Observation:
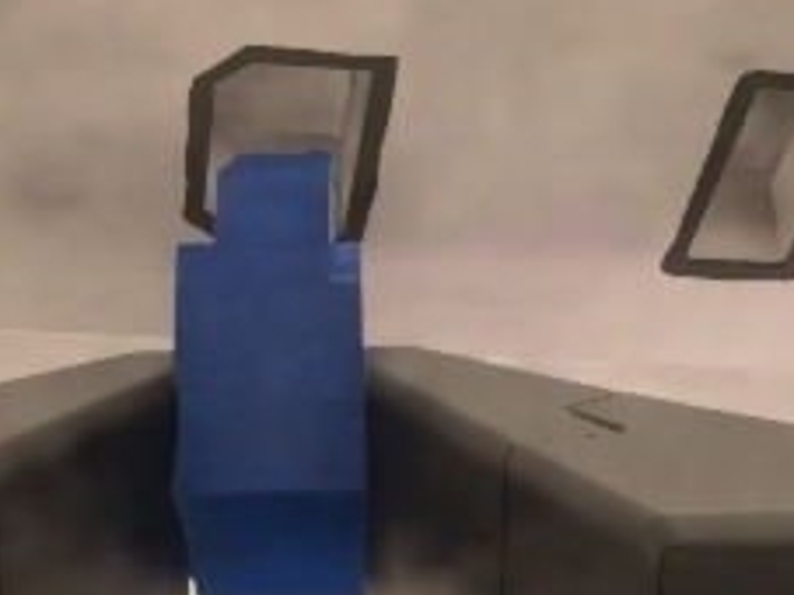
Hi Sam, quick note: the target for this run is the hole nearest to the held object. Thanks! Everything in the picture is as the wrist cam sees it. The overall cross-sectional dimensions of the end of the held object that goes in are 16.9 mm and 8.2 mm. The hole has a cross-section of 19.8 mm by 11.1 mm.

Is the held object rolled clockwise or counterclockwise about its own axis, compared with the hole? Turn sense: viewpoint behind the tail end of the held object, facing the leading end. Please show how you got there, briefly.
Across its leading end, its midline runs from (223, 217) to (333, 215)
Matched to the hole, that would run from (223, 213) to (333, 219)
So it's rolled about 8° counterclockwise
So: Counterclockwise
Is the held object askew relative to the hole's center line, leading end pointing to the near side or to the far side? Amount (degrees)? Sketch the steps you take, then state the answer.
Leading end at (278, 216)
20 mm back along its center line: (276, 467)
If it were straight, that would be at (276, 450)
The difference has a component of 18.5 px to the far side
At about 7.71 px/mm, that's 18.5 / 7.71 = 2.4 mm
Its tail end leans asin(2.4 / 20) = 7° that way, so its leading end points to the near side
So: 7° to the near side
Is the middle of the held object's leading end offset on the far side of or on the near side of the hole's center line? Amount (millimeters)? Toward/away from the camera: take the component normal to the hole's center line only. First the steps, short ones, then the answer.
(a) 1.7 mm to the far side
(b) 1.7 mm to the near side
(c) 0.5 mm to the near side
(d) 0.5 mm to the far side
Leading end at (278, 216), hole at (283, 158)
Gap along the axis ≈ 4.1 mm
Pushed straight in, it lands at (279, 172)
Its miss has a component of 14.9 px to the far side
Scale that way ≈ 8.77 px/mm
Offset = 14.9 / 8.77 = 1.7 mm
So: a
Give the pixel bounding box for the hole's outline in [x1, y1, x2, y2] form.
[203, 64, 372, 243]
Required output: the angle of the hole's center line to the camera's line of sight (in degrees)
49
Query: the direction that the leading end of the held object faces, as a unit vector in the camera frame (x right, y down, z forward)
[0.00, -0.88, 0.48]
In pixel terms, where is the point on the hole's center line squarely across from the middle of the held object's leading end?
(283, 201)
